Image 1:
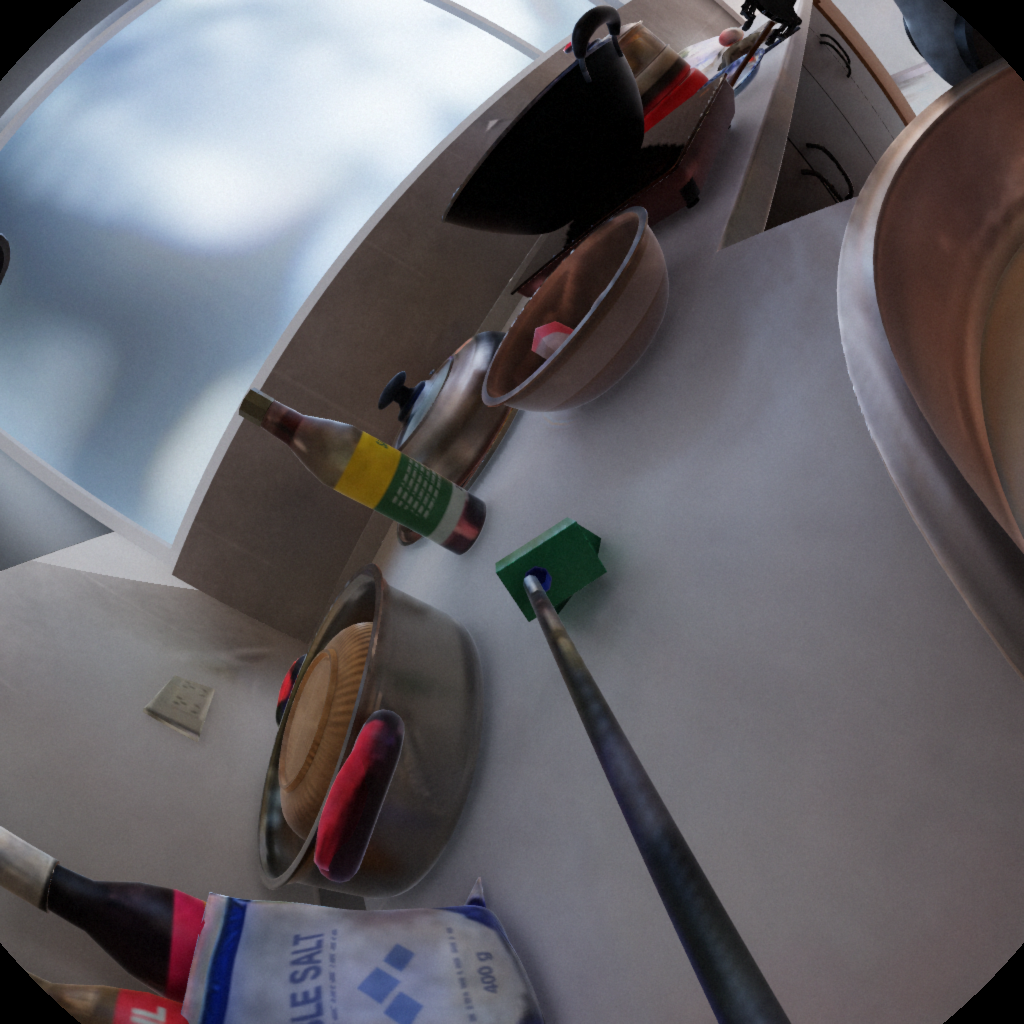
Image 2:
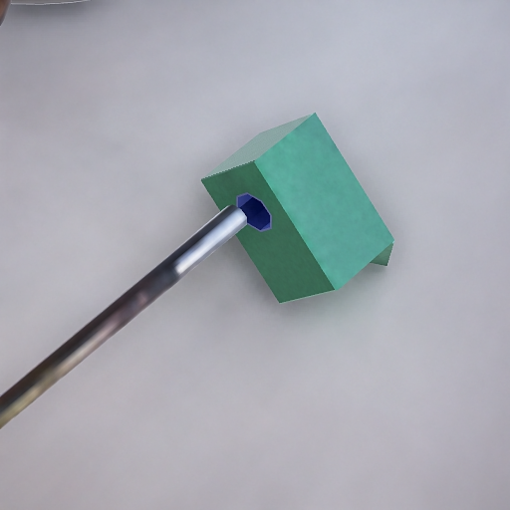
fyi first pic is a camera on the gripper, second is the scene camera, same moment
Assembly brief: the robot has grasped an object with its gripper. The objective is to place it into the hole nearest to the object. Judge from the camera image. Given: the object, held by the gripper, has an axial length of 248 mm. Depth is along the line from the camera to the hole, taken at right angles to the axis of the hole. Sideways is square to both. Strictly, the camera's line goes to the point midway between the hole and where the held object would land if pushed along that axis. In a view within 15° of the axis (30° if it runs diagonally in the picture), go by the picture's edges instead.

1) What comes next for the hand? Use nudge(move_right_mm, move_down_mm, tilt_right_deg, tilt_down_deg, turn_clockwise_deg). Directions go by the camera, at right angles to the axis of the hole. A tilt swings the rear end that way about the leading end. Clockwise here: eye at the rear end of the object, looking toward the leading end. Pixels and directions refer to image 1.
nudge(3.9, 0.4, -2, -1, 0)
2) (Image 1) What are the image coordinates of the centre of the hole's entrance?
(537, 580)
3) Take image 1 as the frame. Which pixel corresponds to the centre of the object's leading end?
(531, 583)
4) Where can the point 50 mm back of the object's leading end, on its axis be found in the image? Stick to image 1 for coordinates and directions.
(546, 614)
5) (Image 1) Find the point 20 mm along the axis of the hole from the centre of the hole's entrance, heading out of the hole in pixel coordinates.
(542, 590)
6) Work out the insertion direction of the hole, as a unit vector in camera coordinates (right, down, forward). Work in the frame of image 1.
[-0.04, -0.06, 1.00]
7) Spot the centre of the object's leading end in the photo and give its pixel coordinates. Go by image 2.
(238, 214)
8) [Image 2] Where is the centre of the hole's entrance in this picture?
(253, 212)
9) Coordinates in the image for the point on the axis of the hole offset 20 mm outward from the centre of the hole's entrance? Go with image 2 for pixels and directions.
(209, 248)
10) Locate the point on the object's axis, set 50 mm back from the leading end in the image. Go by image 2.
(119, 312)
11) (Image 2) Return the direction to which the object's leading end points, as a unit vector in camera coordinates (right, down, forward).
[0.66, -0.56, 0.50]
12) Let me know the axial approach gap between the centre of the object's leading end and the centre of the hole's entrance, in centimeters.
0.66 cm
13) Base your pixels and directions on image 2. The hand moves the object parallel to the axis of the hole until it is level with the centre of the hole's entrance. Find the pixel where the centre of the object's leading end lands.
(252, 202)
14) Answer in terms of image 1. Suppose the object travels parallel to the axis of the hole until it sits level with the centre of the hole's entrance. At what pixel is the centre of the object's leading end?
(529, 580)
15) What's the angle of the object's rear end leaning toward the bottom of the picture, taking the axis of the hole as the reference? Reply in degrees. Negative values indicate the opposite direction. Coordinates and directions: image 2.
0.5
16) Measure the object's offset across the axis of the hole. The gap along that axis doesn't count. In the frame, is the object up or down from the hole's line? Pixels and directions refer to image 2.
It's up from the line in the frame.
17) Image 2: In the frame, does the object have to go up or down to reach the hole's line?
It has to go down in the frame.
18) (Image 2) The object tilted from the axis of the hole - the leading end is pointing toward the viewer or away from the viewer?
Toward
